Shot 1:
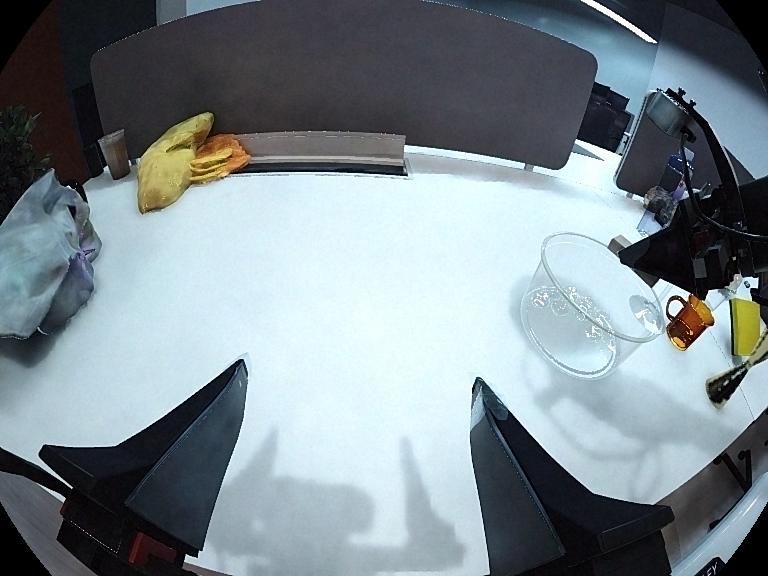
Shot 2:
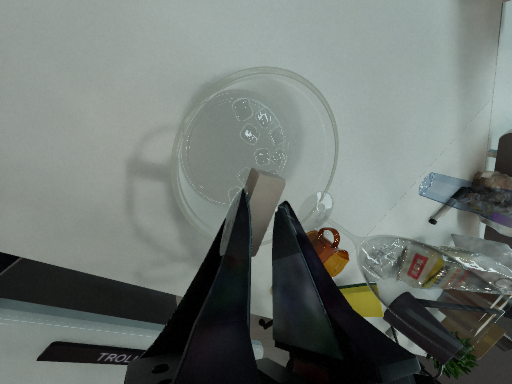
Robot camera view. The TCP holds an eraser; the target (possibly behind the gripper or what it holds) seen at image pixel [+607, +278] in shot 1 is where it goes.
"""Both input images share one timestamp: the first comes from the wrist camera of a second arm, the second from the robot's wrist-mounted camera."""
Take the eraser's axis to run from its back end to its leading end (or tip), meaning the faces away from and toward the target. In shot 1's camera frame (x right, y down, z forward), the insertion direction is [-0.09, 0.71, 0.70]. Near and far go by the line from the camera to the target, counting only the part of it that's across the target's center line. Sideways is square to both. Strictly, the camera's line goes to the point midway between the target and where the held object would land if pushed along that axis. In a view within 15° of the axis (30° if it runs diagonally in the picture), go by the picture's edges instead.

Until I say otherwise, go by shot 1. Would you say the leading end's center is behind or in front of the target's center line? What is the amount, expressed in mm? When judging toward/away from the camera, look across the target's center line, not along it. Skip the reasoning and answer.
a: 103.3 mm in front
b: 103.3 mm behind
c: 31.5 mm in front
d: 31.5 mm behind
c
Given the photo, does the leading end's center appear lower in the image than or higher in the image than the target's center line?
Lower
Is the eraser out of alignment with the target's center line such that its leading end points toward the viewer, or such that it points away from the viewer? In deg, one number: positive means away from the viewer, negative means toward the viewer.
4
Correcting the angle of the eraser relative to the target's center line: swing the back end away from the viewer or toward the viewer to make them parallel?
Away
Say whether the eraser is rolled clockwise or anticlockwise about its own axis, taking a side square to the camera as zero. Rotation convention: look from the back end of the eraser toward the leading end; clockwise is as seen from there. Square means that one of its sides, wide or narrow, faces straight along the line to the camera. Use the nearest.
Clockwise
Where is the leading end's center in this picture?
x=632, y=264
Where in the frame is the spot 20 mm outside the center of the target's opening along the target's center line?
x=617, y=262
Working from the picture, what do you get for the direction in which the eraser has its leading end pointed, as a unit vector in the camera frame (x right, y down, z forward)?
[-0.02, 0.70, 0.72]
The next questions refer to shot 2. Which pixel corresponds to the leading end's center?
x=251, y=210
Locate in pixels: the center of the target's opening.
x=269, y=174
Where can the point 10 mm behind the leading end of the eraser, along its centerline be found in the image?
x=256, y=219
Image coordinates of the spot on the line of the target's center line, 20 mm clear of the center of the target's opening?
x=281, y=182
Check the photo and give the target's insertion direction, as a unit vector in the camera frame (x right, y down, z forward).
[-0.40, -0.39, 0.83]
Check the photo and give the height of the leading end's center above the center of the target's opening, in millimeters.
40.6
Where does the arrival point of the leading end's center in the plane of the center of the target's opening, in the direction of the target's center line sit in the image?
x=232, y=186
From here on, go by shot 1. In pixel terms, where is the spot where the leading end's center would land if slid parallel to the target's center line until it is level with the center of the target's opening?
x=609, y=299
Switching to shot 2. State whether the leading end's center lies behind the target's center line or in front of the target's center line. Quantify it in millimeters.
18.9 mm in front
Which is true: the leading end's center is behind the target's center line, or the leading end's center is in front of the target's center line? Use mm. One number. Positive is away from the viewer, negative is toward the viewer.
-18.9
